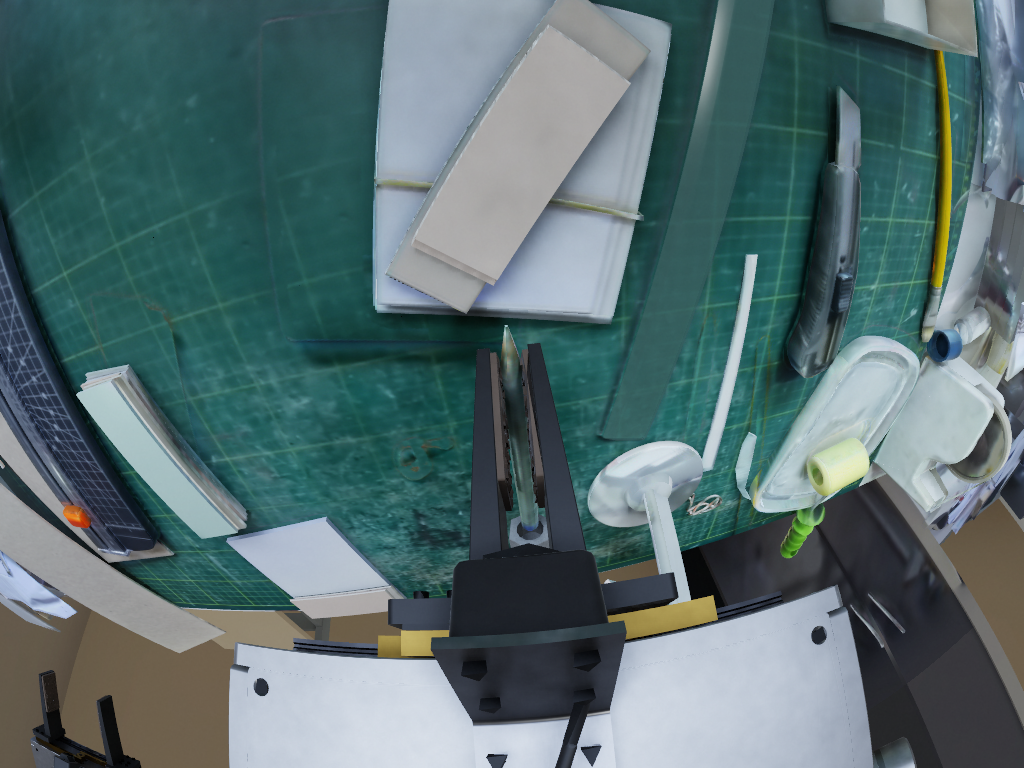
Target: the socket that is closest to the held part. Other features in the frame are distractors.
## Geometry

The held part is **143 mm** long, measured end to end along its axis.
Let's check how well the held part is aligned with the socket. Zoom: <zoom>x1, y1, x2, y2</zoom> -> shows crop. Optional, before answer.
<zoom>490, 490, 590, 590</zoom>
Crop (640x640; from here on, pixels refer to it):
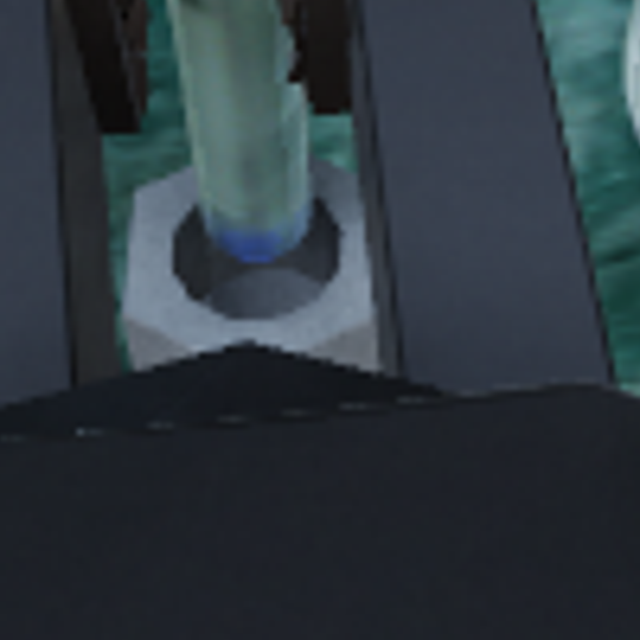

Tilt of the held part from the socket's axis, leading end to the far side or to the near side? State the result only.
far side

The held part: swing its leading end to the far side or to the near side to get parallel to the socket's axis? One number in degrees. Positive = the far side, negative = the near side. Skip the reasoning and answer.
-11

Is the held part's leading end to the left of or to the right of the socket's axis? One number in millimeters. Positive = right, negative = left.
0.4

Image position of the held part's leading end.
(257, 219)

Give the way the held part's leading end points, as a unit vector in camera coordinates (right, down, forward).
[0.08, 0.67, 0.74]

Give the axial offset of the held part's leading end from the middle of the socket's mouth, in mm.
1.2

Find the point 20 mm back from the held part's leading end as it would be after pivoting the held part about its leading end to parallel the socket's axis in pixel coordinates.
(239, 82)

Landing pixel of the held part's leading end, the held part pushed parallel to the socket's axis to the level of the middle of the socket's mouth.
(258, 226)
